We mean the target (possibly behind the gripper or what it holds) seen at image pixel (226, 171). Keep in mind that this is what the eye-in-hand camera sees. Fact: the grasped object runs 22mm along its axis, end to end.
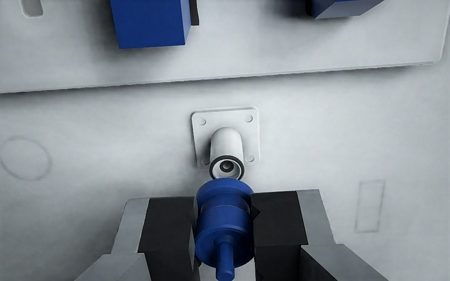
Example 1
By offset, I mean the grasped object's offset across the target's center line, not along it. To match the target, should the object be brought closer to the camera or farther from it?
Closer
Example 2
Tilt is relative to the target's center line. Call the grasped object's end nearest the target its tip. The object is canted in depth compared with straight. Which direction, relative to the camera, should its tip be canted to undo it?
Away from the camera
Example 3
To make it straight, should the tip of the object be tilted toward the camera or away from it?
The tip should be tilted 5° away from the camera.
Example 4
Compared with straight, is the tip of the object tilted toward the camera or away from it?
The tip is tilted 5° toward the camera.
